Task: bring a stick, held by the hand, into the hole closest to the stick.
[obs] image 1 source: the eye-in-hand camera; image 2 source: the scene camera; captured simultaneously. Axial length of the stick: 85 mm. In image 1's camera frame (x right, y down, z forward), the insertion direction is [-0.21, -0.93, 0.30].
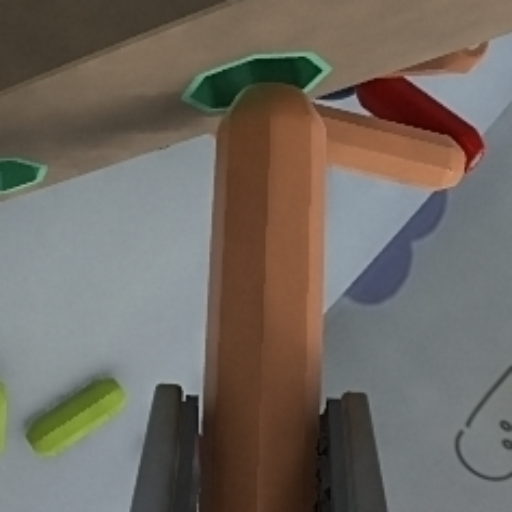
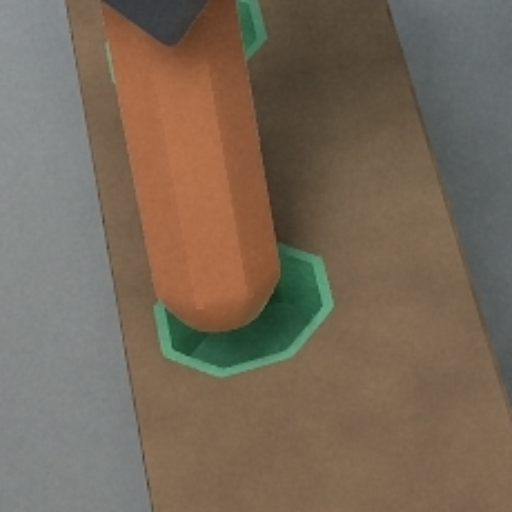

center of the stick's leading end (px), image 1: (273, 93)
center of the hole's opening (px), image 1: (256, 83)
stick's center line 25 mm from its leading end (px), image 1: (267, 238)
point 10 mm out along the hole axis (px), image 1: (268, 139)
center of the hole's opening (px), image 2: (243, 306)
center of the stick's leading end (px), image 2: (222, 311)
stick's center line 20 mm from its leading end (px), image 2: (200, 186)
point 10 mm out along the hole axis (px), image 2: (225, 255)
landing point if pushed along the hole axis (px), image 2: (225, 319)
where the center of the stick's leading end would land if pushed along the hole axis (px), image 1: (271, 84)
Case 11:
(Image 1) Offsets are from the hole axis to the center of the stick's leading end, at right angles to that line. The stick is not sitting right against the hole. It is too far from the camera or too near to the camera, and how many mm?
Too far from the camera, by 2 mm.
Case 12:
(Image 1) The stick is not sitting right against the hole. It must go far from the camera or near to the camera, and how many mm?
Near to the camera, by 2 mm.
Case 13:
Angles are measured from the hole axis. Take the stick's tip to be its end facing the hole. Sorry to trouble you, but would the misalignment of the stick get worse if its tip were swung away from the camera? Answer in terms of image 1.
Yes
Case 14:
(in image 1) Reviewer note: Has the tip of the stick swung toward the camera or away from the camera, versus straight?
The tip has swung 3° away from the camera.
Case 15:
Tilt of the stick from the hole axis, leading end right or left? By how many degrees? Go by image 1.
14 degrees right
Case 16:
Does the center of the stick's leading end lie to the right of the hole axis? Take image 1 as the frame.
yes
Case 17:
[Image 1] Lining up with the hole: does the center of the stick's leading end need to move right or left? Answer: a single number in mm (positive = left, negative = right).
+2
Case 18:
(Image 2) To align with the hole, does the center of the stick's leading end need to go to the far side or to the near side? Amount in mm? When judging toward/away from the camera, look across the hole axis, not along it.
1 mm to the far side
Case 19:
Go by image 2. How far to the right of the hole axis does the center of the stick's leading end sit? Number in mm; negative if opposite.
-3
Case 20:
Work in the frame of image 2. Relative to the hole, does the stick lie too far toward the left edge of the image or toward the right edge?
It lies too far toward the left edge.
